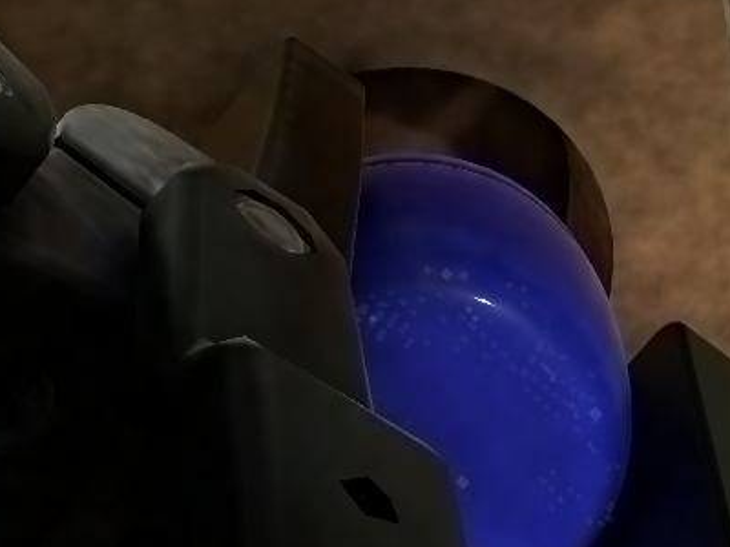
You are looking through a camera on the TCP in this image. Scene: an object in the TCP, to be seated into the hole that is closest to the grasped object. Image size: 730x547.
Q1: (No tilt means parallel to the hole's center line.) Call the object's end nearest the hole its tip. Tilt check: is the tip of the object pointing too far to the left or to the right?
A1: right
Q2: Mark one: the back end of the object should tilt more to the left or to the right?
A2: right
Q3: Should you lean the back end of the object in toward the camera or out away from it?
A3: away
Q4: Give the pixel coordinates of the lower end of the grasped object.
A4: (408, 325)
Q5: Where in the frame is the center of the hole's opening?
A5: (391, 283)
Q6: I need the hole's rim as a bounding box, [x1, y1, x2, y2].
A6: [162, 67, 613, 483]
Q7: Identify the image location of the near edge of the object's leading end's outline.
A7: (347, 153)
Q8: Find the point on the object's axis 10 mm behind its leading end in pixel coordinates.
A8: (409, 381)
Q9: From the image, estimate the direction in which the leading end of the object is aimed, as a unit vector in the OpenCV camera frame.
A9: [0.01, -0.21, 0.98]
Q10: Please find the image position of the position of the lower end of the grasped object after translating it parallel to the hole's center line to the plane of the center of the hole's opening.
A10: (392, 282)
